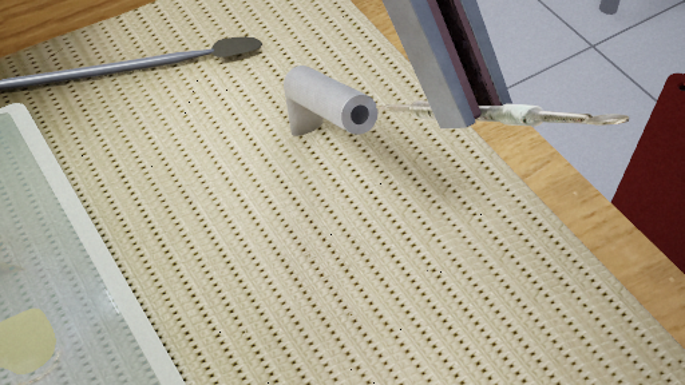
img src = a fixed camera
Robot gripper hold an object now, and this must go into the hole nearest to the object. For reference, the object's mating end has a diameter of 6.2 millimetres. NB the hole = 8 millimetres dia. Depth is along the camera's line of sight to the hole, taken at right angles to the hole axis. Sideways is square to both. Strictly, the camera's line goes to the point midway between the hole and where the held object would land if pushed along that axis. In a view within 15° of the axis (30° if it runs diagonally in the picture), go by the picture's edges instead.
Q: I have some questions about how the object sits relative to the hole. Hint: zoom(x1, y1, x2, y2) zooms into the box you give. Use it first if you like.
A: zoom(320, 20, 460, 160)
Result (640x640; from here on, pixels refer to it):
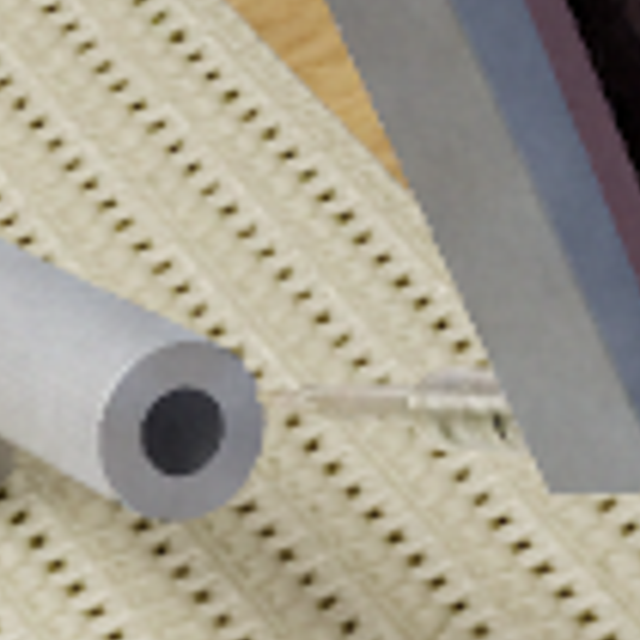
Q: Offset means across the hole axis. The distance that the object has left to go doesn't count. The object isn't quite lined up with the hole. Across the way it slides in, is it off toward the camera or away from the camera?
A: toward
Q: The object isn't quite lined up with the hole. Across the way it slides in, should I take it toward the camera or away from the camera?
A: away
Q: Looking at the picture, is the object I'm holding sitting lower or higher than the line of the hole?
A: higher
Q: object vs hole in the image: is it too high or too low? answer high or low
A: high
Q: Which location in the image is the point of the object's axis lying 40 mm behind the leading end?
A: (453, 407)
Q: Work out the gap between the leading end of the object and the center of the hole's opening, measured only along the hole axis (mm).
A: 20.3 mm
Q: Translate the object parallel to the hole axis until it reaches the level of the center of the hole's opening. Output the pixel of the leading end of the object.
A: (158, 346)
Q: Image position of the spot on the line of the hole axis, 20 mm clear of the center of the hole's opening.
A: (283, 484)
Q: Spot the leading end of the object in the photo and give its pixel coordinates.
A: (260, 396)
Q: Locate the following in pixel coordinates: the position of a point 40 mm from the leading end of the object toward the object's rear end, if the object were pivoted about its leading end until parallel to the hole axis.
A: (487, 509)
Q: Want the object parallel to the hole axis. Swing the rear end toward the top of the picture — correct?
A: No
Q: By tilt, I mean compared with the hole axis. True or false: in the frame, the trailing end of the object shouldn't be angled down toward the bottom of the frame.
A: False
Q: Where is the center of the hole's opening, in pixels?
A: (182, 431)
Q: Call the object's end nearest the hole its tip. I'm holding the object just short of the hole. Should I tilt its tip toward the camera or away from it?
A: Toward the camera.
